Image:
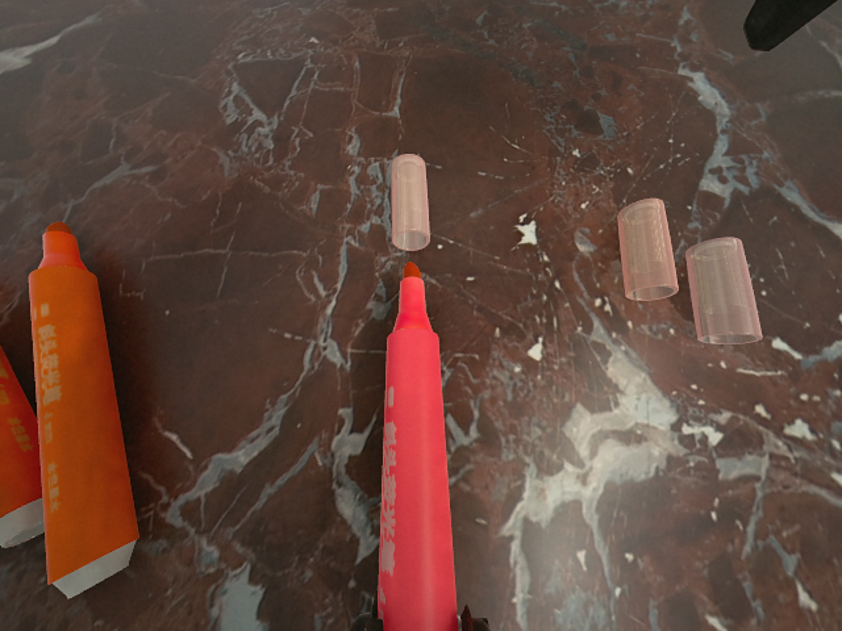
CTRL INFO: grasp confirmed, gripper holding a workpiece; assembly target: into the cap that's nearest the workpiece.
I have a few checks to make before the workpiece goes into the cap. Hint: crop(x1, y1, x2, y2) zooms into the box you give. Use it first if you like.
crop(300, 140, 500, 340)
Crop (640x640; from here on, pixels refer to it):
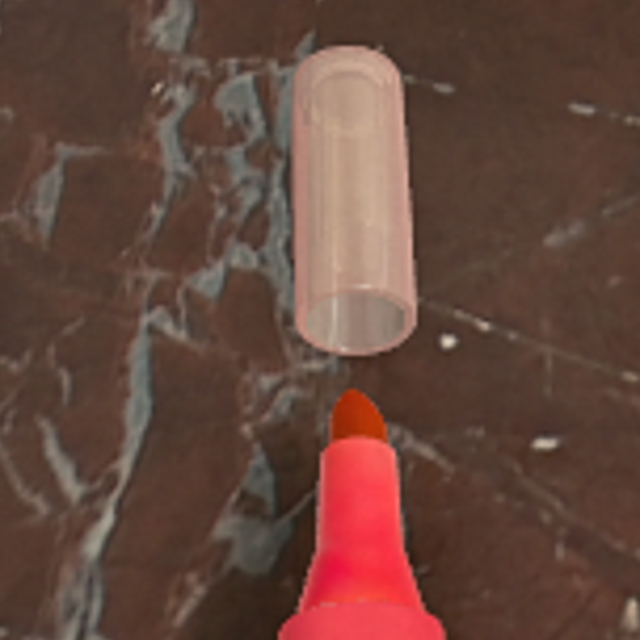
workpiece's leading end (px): (357, 403)
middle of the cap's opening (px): (356, 323)
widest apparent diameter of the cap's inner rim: 94 px
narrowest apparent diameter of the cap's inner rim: 54 px
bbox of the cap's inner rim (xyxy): [308, 295, 402, 349]
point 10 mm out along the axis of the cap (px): (358, 398)
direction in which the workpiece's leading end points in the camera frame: [-0.03, -0.88, 0.46]
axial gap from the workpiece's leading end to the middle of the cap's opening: 15.0 mm
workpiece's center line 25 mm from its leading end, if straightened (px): (366, 636)
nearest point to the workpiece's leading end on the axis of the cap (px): (360, 437)
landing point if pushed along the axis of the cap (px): (353, 281)

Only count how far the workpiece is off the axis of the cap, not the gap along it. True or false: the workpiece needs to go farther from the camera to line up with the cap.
True

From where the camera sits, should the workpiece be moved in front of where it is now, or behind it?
behind

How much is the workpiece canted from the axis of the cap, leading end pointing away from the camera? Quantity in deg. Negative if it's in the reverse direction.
10

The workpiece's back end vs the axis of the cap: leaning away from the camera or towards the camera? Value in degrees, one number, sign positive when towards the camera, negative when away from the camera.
10

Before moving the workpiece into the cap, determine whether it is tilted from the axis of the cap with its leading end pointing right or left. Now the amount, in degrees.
right, 1 deg
